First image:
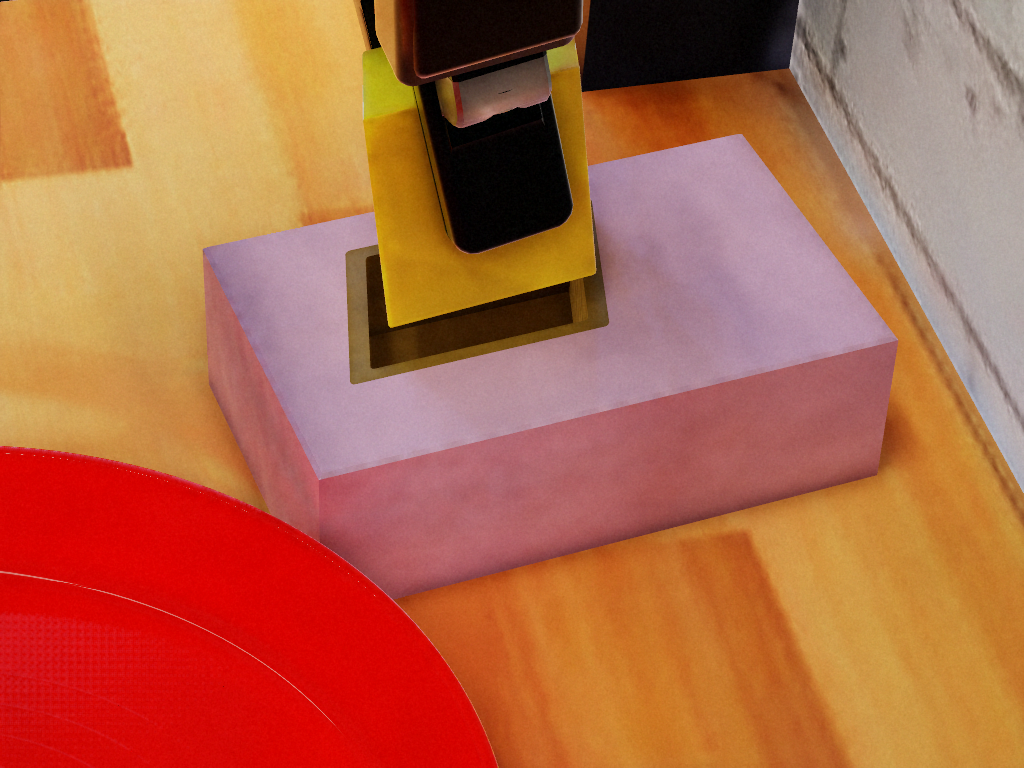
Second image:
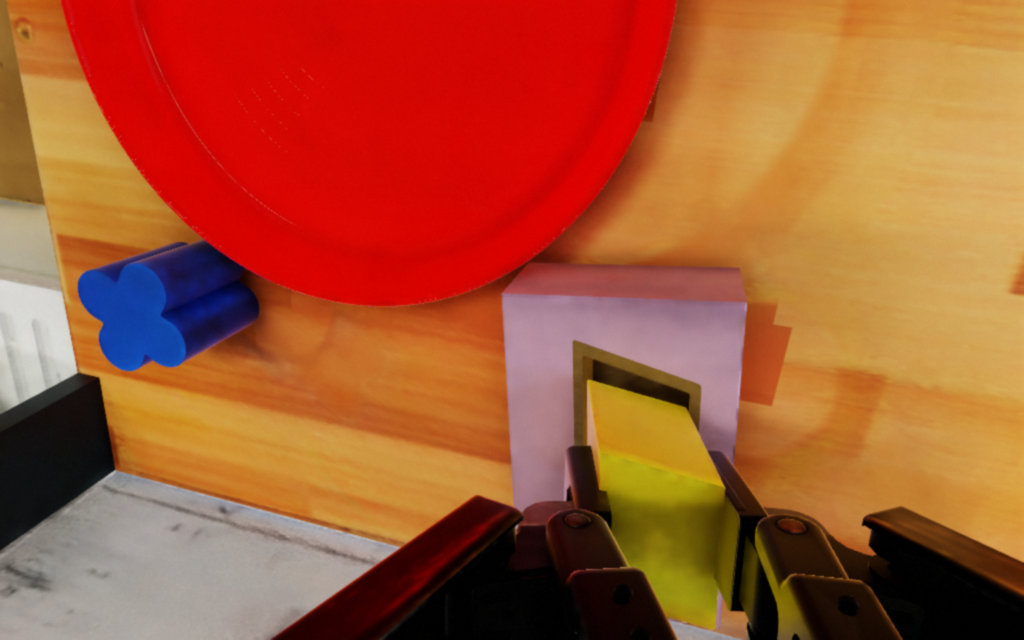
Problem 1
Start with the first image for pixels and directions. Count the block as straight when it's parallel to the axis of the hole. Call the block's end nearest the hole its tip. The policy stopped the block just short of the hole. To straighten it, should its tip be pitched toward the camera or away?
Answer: Its tip should be pitched away from the camera.

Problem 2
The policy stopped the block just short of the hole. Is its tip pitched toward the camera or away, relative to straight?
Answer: Its tip is pitched toward the camera.

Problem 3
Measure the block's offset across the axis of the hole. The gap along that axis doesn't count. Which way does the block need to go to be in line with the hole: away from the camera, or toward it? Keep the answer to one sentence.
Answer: It needs to go toward the camera.

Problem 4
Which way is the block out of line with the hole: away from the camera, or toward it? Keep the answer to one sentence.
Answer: It is out of line away from the camera.

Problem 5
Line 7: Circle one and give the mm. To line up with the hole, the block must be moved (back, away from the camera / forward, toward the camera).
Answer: Forward, toward the camera, 1.8 mm

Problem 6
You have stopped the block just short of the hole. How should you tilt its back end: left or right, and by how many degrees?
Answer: Right, 7°

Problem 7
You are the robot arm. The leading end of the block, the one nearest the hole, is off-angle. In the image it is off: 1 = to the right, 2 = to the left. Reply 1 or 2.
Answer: 1

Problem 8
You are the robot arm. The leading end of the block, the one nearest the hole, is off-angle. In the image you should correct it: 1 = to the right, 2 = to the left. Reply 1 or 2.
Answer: 2

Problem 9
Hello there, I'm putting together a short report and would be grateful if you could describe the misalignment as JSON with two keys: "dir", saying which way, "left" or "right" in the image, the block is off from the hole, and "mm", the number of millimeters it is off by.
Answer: {"dir": "right", "mm": 2.4}

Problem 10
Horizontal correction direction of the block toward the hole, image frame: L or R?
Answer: L
